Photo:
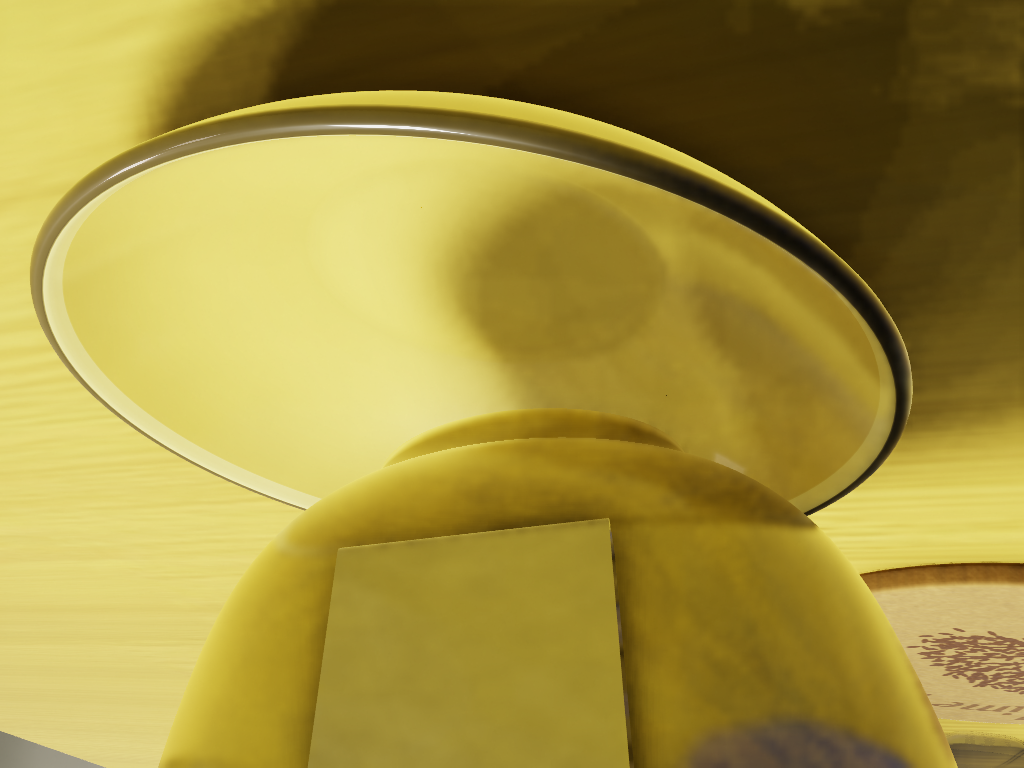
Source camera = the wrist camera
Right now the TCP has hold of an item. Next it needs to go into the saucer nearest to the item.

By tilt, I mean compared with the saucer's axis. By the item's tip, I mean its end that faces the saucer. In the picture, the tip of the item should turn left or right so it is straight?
right
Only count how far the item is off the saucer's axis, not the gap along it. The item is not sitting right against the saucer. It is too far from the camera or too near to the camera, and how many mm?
Too near to the camera, by 0.8 mm.
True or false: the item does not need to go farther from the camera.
False
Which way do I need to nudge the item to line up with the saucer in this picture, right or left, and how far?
Left, 8.5 mm
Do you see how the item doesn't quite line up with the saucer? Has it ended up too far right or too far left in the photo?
It's ended up too far right.
